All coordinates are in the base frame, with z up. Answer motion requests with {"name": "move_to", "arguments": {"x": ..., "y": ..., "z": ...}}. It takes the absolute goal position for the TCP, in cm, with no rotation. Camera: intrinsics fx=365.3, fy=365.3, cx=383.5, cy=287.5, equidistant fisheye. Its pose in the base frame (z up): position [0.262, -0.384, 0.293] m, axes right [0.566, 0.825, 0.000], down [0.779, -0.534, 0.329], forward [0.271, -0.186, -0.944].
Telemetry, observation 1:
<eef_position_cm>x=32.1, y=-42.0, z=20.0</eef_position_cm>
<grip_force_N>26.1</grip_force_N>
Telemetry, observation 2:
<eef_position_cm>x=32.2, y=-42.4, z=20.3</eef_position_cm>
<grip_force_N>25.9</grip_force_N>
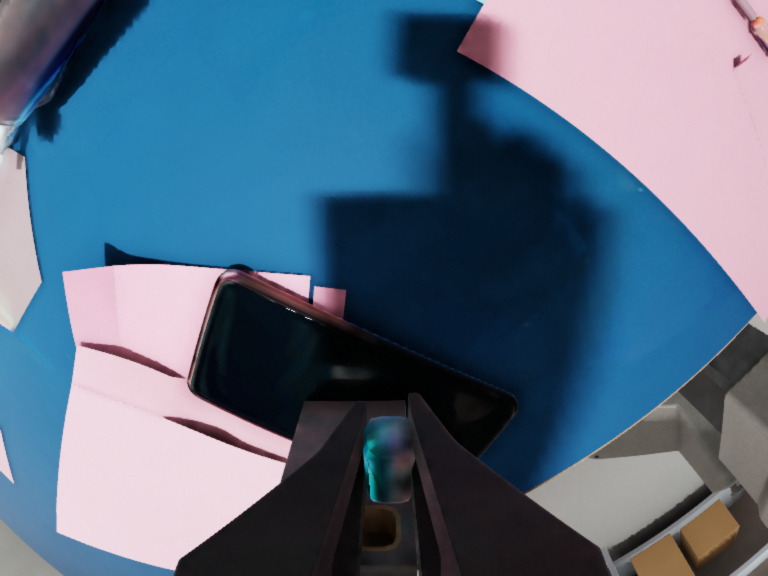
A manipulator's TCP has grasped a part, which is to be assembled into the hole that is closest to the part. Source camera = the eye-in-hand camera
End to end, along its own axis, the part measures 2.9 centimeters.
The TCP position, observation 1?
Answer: x=32.1, y=-42.0, z=20.0
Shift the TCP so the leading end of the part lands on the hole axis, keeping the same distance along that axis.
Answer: {"name": "move_to", "arguments": {"x": 31.9, "y": -42.9, "z": 20.8}}
